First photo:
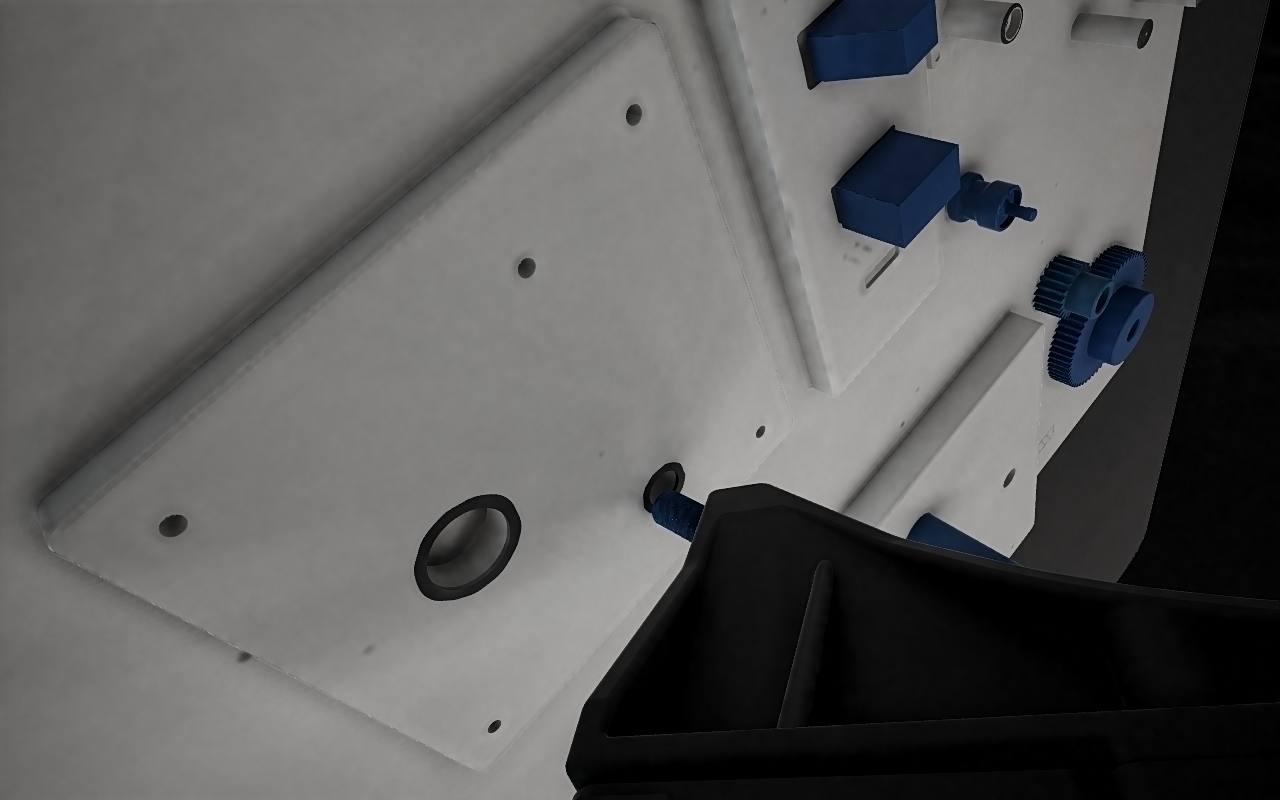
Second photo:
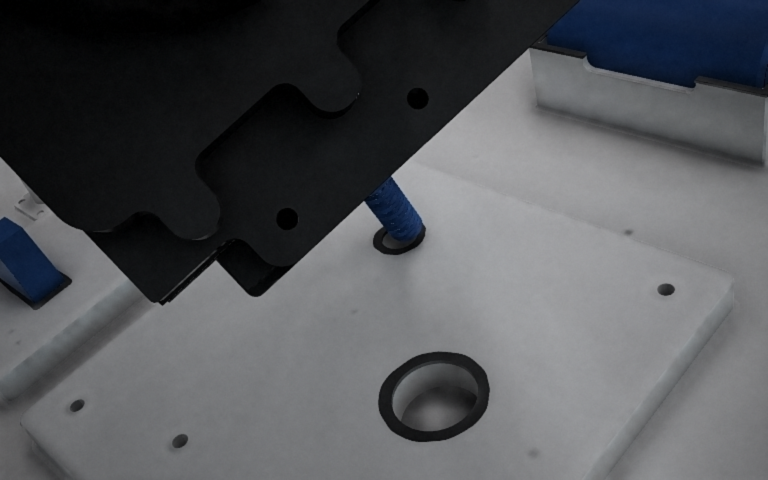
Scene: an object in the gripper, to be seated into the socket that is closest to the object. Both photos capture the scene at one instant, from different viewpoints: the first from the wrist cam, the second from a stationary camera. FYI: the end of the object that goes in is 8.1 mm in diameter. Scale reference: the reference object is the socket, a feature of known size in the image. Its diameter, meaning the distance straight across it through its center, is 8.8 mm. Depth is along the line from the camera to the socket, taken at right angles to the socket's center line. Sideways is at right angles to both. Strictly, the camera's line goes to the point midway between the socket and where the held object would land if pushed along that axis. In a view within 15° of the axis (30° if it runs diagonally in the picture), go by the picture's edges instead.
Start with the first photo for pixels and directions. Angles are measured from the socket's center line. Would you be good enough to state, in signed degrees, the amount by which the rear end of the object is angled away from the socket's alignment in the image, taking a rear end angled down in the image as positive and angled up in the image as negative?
-6°

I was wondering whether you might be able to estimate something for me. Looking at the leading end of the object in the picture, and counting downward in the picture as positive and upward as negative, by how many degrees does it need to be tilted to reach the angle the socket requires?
-6°

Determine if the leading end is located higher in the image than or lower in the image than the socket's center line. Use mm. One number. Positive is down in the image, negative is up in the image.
3.1

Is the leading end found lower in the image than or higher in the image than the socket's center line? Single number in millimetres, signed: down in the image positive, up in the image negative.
3.1

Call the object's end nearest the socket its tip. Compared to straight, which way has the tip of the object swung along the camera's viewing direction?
Away from the camera
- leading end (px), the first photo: [666, 507]
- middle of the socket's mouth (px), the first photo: [664, 488]
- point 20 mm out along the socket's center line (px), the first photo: [730, 534]
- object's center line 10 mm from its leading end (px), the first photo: [695, 521]
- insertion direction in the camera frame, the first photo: [-0.66, -0.41, 0.63]
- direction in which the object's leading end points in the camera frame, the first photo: [-0.57, -0.19, 0.80]
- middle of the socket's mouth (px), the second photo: [399, 236]
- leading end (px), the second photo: [406, 228]
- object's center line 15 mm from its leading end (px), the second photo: [377, 190]
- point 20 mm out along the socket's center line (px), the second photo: [379, 170]
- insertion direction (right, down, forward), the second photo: [0.24, 0.73, 0.64]
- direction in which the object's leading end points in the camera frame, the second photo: [0.44, 0.55, 0.71]
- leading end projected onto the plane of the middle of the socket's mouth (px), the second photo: [410, 239]
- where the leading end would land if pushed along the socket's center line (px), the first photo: [655, 499]
